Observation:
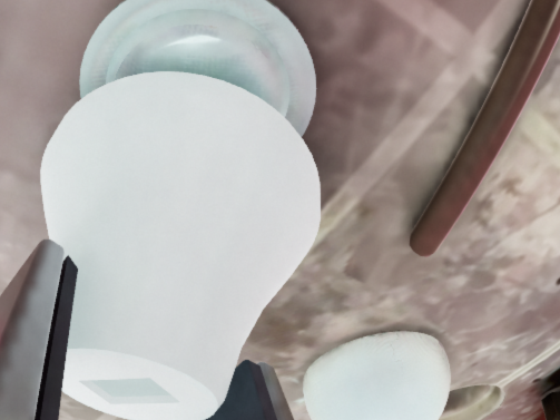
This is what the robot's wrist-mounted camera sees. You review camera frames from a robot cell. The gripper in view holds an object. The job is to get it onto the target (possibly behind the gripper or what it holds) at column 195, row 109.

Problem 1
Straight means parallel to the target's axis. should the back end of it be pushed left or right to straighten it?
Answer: right

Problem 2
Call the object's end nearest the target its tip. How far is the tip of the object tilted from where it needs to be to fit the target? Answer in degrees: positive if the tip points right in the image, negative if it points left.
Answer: +6.1°

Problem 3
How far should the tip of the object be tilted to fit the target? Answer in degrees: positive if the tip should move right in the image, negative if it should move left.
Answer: -6.1°

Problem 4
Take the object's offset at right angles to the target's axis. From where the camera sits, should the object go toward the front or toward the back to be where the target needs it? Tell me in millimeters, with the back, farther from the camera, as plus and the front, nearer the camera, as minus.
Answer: -16 mm

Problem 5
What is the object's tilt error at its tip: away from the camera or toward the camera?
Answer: The tip is off by 5.1° toward the camera.

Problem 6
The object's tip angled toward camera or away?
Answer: toward

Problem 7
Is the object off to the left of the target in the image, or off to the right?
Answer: It's off to the left.

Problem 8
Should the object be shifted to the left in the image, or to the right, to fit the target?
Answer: It should be shifted to the right.

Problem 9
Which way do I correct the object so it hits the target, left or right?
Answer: right
